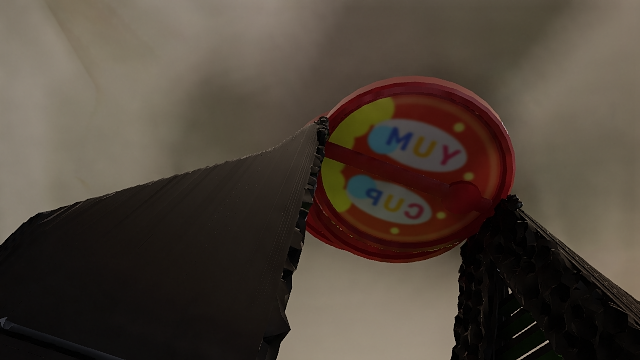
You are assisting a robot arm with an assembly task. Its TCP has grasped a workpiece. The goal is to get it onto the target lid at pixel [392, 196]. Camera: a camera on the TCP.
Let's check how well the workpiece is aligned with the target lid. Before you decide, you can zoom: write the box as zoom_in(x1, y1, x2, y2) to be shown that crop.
zoom_in(210, 0, 570, 360)
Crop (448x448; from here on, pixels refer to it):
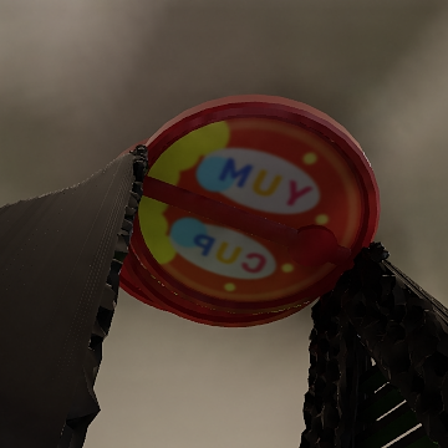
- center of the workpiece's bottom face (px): x=244, y=212
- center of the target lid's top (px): x=227, y=244
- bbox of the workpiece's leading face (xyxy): [126, 95, 376, 302]
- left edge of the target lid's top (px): x=116, y=242
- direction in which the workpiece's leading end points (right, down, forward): [0.16, -0.55, 0.82]
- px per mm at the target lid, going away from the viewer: 3.7
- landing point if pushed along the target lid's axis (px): x=244, y=206
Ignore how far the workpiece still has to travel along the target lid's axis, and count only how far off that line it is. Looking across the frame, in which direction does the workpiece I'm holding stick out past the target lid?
To the right.
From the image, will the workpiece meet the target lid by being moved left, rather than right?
Yes
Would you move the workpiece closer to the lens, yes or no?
No
